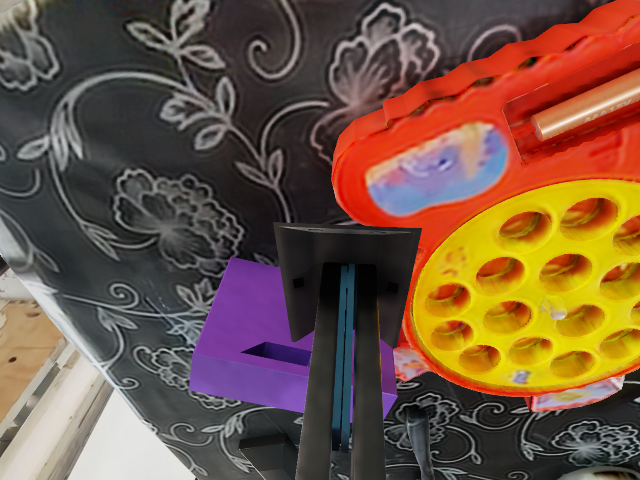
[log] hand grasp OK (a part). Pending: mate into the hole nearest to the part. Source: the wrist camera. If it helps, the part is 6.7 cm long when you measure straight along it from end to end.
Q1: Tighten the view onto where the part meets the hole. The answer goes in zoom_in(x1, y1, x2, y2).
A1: zoom_in(150, 140, 480, 470)
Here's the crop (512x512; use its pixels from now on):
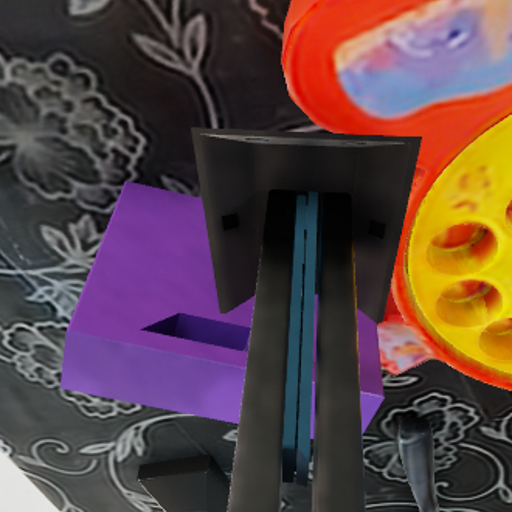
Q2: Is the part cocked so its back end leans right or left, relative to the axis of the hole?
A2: Left
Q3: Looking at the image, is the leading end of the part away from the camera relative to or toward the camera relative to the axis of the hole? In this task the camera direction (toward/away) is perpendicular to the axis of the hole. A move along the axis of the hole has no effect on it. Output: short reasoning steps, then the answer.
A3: Leading end at [301, 304], hole at [214, 332]
Gap along the axis ≈ 27.8 mm
Pushed straight in, it lands at [274, 368]
Its miss has a component of 12.6 px toward the camera
Scale that way ≈ 2.85 px/mm
Offset = 12.6 / 2.85 = 4.4 mm
So: Toward
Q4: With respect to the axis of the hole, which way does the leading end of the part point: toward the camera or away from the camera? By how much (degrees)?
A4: Away, 15 degrees
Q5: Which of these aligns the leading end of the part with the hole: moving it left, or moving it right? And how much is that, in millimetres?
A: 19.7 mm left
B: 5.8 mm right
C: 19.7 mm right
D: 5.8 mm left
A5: A
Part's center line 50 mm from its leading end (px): [304, 176]
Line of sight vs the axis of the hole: 39 degrees
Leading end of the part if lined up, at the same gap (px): [234, 266]
